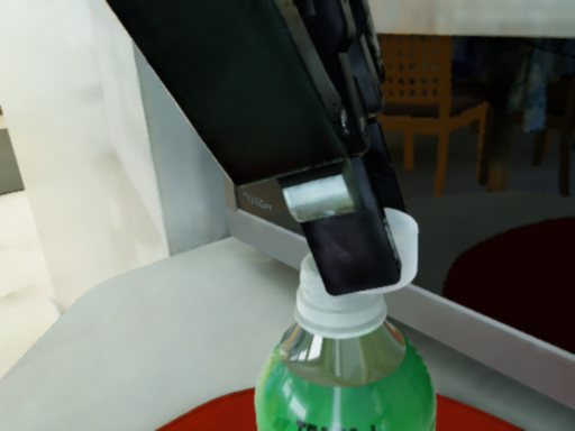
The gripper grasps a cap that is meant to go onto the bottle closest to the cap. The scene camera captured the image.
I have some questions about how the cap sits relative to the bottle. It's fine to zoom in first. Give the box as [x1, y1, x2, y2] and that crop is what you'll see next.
[250, 151, 530, 431]
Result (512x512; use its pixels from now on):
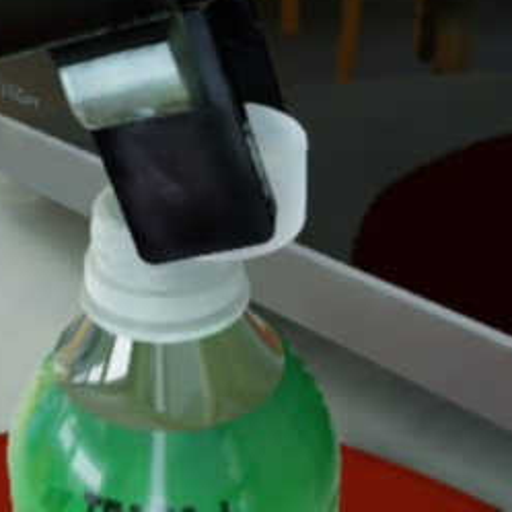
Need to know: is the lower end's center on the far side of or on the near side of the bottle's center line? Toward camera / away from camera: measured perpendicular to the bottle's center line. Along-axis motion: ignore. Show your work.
Lower end at [214, 217], bottle at [160, 202]
Gap along the axis ≈ 3.6 mm
Pushed straight on, it lands at [214, 235]
Its miss has a component of 34.6 px to the near side
Scale that way ≈ 2.7 px/mm
Offset = 34.6 / 2.7 = 12.8 mm
So: Near side
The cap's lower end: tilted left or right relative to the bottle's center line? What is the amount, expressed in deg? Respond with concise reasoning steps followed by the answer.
Lower end at [214, 217]
10 mm back along its center line: [214, 165]
If it were straight, that would be at [213, 165]
The difference has a component of 1.0 px right
At about 5.98 px/mm, that's 1.0 / 5.98 = 0.2 mm
Its top leans asin(0.2 / 10) = 1° that way, so its lower end points left
So: Left, 1°
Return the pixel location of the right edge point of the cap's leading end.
[304, 217]
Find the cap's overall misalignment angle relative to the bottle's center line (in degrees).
1°
